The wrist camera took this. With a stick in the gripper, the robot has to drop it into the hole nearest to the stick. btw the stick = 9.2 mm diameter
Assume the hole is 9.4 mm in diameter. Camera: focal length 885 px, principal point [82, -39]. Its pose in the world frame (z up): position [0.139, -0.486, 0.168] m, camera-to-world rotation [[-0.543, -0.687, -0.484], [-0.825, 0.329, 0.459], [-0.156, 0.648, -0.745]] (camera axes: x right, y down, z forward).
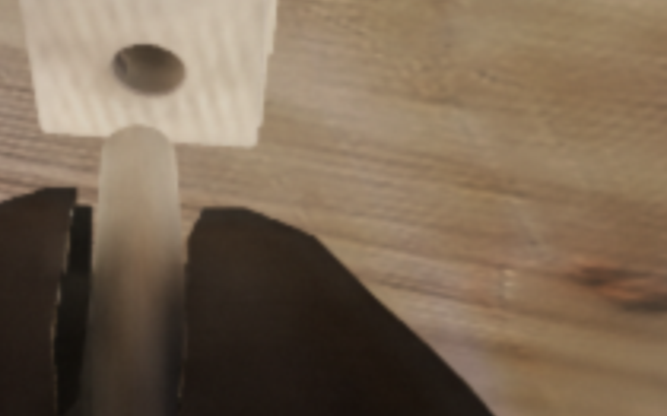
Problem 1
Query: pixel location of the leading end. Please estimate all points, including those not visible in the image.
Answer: [138, 155]
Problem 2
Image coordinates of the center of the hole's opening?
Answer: [147, 72]
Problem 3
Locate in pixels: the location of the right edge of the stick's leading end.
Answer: [175, 159]
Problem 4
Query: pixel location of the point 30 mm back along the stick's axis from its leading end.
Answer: [139, 334]
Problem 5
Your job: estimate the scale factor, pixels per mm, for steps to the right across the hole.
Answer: 7.8
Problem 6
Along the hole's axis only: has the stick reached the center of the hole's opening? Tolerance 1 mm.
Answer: no
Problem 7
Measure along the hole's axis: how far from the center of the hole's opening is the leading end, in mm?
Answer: 10 mm
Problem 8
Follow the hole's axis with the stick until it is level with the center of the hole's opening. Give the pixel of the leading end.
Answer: [146, 95]
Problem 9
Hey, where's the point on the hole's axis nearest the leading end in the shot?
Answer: [139, 133]
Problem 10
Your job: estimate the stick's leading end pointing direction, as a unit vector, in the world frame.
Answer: [-0.24, 0.27, -0.93]
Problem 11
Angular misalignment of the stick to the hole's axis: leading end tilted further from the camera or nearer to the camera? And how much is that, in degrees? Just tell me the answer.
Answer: further, 20.9°
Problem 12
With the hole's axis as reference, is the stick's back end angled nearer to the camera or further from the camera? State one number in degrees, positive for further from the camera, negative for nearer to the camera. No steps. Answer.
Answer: -20.9
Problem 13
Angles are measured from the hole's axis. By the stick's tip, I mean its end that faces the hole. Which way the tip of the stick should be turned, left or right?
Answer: It should be turned to the right.
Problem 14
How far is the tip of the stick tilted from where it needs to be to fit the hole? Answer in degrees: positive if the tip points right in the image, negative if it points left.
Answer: -4.4°
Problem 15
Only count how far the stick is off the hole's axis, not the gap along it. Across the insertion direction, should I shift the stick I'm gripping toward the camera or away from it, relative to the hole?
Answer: I should shift it toward the camera.
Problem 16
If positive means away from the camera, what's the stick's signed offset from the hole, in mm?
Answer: +4 mm
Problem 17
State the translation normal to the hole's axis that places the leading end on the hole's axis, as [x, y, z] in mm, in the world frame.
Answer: [3.7, -2.4, 0.0]
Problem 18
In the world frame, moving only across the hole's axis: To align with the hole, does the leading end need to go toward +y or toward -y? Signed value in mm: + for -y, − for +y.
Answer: 2
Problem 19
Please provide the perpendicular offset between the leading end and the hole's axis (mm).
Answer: 4 mm
